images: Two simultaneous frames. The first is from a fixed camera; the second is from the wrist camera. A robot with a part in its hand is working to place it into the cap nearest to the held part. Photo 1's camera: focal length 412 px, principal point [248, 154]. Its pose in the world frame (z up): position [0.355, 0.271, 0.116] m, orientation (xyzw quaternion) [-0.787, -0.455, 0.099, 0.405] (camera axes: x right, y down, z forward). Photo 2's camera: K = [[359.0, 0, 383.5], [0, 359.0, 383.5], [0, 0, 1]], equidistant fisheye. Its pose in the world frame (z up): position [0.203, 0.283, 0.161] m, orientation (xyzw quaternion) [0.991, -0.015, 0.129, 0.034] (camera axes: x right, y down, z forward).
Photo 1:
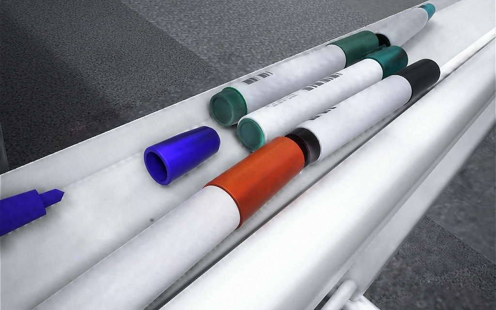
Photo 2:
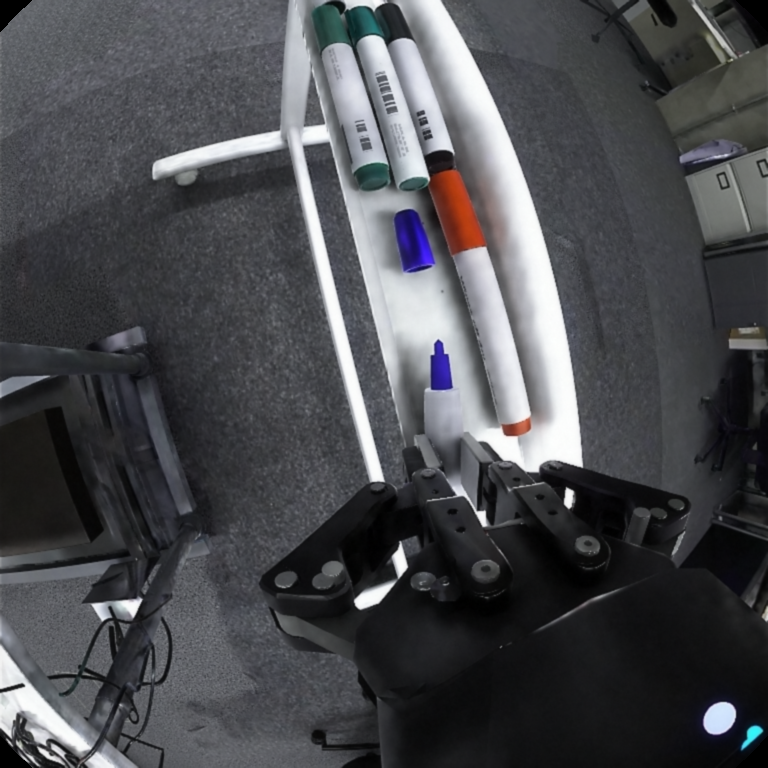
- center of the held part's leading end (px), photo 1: [64, 192]
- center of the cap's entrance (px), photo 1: [156, 166]
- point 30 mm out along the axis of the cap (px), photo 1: [80, 206]
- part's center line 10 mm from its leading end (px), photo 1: [29, 206]
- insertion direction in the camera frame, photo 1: [0.65, -0.39, 0.65]
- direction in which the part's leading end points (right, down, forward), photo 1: [0.76, -0.35, 0.56]
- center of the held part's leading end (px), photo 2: [438, 338]
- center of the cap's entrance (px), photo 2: [419, 268]
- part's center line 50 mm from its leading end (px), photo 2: [445, 447]
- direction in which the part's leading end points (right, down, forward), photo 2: [-0.09, -0.99, -0.14]
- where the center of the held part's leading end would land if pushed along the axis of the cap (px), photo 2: [420, 265]
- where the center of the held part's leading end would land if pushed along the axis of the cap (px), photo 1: [153, 149]
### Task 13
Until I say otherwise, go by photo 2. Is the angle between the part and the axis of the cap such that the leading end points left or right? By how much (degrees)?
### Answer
right, 9 degrees
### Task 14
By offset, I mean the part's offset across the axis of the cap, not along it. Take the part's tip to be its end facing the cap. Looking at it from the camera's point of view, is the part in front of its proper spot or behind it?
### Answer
front
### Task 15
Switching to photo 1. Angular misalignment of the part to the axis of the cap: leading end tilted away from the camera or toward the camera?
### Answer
toward
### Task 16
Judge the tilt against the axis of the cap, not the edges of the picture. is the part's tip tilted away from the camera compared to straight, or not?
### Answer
no
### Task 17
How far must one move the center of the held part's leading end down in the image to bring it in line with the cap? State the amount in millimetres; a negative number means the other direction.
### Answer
6.0
